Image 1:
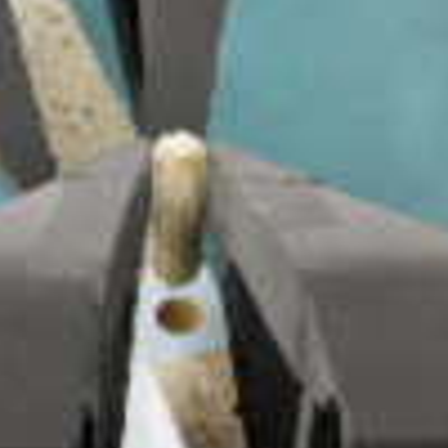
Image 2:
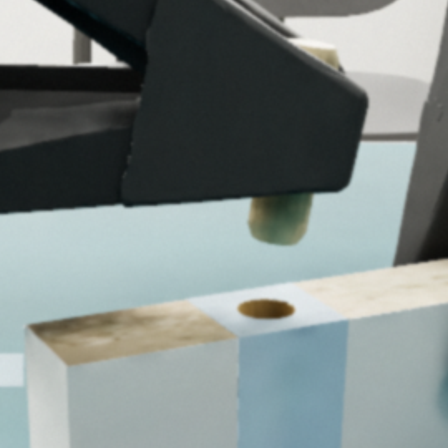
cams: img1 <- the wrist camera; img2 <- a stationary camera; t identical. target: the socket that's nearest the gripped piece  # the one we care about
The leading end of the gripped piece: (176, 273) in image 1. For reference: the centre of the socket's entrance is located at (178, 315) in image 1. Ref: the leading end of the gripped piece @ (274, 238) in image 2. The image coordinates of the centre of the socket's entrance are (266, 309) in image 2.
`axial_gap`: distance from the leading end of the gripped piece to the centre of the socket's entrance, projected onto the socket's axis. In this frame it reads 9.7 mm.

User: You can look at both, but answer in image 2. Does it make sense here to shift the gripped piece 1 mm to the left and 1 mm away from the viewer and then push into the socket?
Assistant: No. That move goes the wrong way. Tilt the gripped piece's top 7° to the left, pivoting on its lower end. Move the gripped piece 1 mm to the left and 1 mm toward the viewer. Then slide it straight in.

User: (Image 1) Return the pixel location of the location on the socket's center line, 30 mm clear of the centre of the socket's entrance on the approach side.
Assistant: (182, 184)

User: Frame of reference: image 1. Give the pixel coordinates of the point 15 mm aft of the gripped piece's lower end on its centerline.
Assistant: (178, 198)

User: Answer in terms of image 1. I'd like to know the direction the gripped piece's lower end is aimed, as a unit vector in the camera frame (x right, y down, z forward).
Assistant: [0.00, 0.76, 0.65]

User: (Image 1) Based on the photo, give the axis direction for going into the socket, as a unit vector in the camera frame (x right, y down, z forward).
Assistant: [0.01, 0.67, 0.74]

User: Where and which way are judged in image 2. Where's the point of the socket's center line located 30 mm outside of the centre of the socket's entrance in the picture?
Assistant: (279, 80)

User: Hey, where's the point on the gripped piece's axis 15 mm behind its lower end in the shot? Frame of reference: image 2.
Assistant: (295, 123)

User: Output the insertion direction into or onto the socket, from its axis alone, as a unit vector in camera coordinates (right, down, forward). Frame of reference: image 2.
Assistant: [0.00, 0.86, 0.50]

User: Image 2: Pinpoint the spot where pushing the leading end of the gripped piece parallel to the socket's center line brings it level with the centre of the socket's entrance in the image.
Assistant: (270, 307)

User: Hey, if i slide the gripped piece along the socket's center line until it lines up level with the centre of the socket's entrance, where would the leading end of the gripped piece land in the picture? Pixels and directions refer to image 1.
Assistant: (175, 312)
